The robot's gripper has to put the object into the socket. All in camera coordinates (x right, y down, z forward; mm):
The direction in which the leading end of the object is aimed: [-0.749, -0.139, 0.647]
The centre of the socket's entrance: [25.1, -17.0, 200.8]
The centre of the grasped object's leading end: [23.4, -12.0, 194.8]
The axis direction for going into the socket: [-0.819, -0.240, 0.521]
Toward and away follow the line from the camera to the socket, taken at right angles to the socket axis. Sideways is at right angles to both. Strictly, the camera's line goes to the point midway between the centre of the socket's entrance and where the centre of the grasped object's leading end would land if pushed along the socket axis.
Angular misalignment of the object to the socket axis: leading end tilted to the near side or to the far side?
far side
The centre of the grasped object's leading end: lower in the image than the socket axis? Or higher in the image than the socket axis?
lower
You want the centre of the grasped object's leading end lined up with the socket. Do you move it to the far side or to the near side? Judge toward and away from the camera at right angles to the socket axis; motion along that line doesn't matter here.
far side
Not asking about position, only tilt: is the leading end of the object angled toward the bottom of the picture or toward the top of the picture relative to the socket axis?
down
